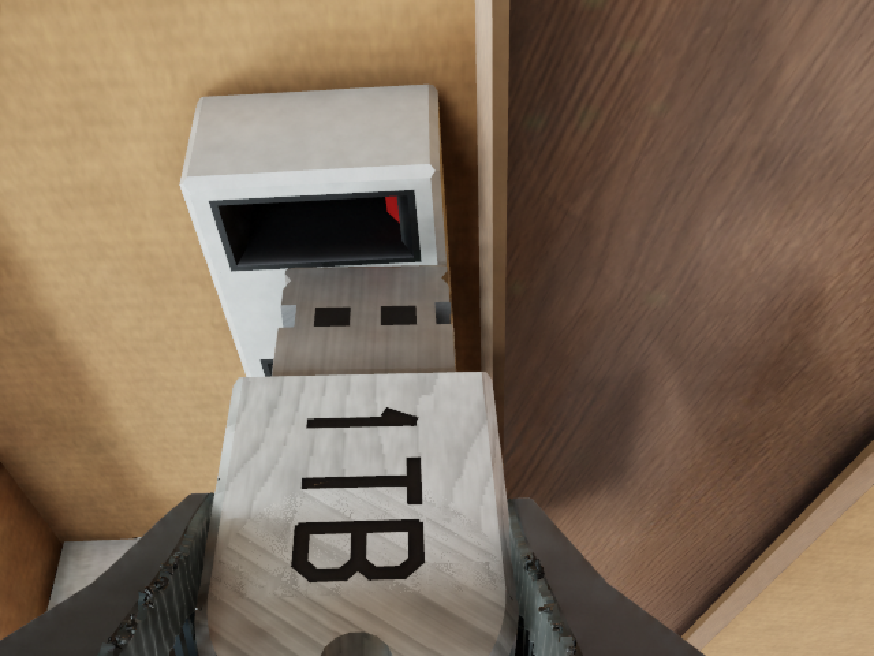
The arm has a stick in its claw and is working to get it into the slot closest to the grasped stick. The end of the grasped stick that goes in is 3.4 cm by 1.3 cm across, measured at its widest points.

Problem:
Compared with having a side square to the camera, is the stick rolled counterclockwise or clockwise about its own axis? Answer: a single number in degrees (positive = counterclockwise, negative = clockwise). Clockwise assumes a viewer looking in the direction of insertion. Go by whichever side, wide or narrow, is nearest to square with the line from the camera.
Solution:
3
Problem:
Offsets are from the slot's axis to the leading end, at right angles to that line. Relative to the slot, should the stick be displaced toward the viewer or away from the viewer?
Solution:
Toward the viewer
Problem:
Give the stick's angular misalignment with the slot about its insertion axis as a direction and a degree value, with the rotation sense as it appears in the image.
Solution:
clockwise 4 deg
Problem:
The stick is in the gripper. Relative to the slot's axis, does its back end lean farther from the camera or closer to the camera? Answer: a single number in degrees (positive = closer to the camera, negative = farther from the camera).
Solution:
11
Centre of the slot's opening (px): [318, 232]
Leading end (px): [367, 286]
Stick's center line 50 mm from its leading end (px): [364, 459]
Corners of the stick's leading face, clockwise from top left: [287, 264], [446, 261], [445, 307], [292, 311]
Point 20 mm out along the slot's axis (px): [313, 302]
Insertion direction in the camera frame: [-0.02, -0.78, 0.63]
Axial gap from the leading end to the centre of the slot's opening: 9.9 mm
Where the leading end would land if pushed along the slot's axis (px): [369, 253]
